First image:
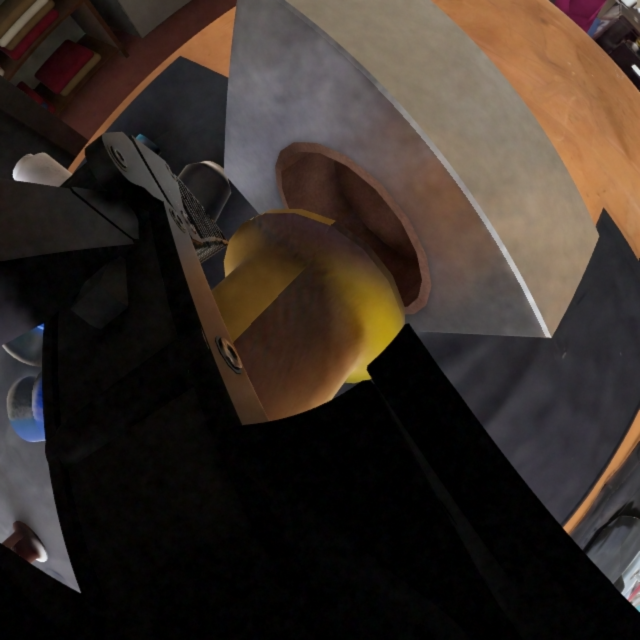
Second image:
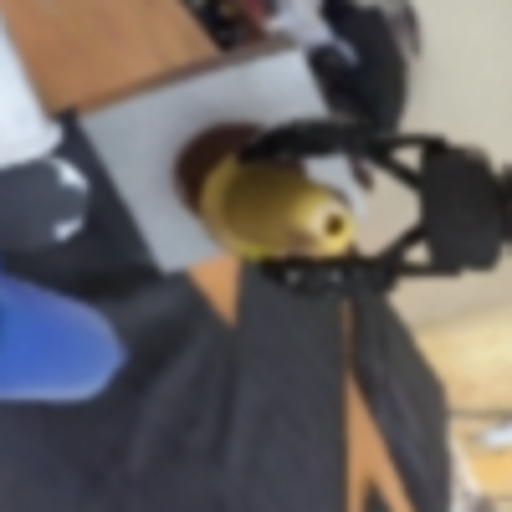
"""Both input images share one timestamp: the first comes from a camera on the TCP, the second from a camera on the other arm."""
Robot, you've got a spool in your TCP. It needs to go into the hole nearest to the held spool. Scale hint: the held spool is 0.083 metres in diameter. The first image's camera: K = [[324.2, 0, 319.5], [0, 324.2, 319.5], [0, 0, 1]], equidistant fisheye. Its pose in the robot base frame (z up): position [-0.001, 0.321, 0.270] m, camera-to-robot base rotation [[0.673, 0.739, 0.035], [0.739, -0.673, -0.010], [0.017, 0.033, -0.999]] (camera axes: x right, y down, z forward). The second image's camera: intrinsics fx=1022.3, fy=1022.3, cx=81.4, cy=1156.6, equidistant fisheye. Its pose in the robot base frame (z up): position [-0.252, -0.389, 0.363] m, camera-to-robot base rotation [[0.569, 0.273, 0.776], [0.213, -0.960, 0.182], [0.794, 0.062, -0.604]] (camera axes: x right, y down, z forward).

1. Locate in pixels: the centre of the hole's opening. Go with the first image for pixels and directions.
(344, 235)

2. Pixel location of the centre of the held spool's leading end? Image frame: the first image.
(307, 304)

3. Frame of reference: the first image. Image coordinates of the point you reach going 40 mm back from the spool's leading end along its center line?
(249, 370)

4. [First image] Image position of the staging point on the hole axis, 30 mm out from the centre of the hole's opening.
(293, 278)

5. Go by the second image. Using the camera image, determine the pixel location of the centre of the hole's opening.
(240, 177)

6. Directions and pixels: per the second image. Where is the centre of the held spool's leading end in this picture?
(252, 204)

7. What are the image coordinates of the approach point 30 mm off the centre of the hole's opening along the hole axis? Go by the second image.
(243, 189)

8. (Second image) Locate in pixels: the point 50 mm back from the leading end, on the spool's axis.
(295, 214)

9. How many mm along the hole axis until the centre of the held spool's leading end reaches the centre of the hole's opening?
33 mm

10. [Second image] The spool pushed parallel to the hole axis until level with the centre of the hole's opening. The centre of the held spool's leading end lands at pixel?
(248, 190)

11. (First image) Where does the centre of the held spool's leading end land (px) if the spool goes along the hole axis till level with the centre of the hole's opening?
(362, 255)

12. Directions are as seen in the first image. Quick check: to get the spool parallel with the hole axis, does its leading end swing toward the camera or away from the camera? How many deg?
Toward, 29 degrees

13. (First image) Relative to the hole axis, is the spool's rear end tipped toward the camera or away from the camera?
Toward

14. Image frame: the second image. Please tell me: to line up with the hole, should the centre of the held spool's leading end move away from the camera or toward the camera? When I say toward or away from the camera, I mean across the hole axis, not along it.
Toward

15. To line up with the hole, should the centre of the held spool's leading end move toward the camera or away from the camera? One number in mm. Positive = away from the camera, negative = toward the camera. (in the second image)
-12
